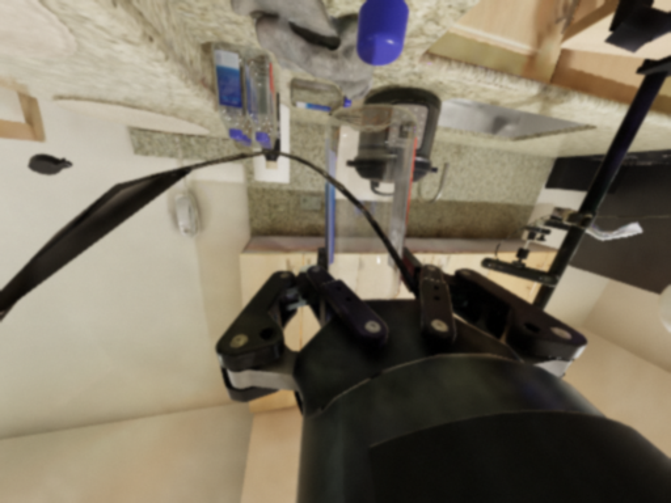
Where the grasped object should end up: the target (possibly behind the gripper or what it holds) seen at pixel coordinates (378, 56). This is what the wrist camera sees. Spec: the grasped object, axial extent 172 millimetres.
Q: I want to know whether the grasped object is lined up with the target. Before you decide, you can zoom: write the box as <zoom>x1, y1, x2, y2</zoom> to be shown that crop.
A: <zoom>240, 0, 570, 330</zoom>
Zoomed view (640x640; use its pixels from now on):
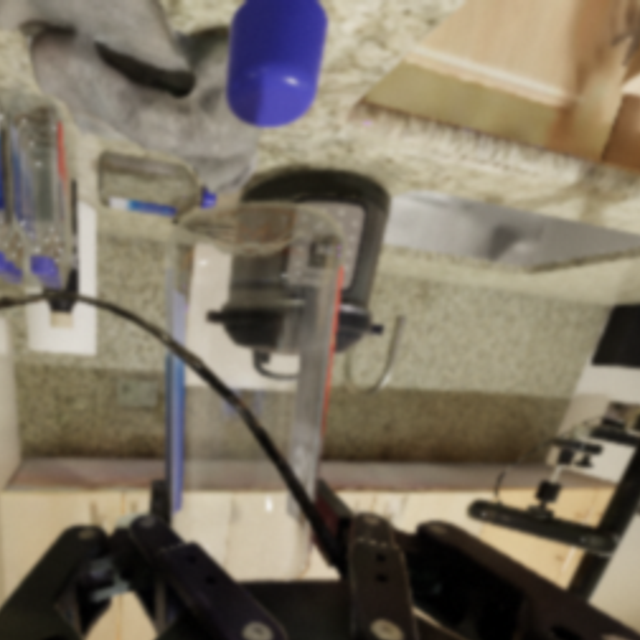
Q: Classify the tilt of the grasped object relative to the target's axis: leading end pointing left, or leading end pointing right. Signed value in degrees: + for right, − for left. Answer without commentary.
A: -4
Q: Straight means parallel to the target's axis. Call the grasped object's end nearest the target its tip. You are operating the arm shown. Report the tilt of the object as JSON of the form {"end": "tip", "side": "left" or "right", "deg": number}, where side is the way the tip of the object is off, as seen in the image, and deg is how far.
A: {"end": "tip", "side": "left", "deg": 4}
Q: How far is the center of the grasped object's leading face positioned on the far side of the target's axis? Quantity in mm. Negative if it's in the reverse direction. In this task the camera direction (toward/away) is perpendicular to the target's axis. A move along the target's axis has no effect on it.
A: -4.1
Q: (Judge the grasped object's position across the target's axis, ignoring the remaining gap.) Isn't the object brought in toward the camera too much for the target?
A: Yes
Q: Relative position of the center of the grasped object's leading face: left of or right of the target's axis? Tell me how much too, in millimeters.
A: Left, 1.1 mm
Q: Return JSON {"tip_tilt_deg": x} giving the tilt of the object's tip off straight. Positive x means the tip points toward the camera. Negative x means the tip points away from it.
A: {"tip_tilt_deg": -3}
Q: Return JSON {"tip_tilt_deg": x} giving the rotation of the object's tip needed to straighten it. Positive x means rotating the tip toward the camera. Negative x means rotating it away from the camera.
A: {"tip_tilt_deg": 3}
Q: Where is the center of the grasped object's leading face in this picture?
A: (251, 228)
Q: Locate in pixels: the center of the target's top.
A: (268, 109)
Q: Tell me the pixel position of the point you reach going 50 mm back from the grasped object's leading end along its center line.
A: (243, 371)
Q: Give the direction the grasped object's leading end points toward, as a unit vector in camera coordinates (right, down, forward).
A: [0.01, -0.96, -0.28]
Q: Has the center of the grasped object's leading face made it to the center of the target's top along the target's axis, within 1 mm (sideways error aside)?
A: No
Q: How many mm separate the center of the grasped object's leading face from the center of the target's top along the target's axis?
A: 36.2 mm
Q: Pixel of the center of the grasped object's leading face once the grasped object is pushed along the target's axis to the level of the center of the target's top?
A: (266, 101)
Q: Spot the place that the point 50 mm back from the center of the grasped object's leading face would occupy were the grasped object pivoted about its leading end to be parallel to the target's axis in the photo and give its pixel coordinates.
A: (235, 370)
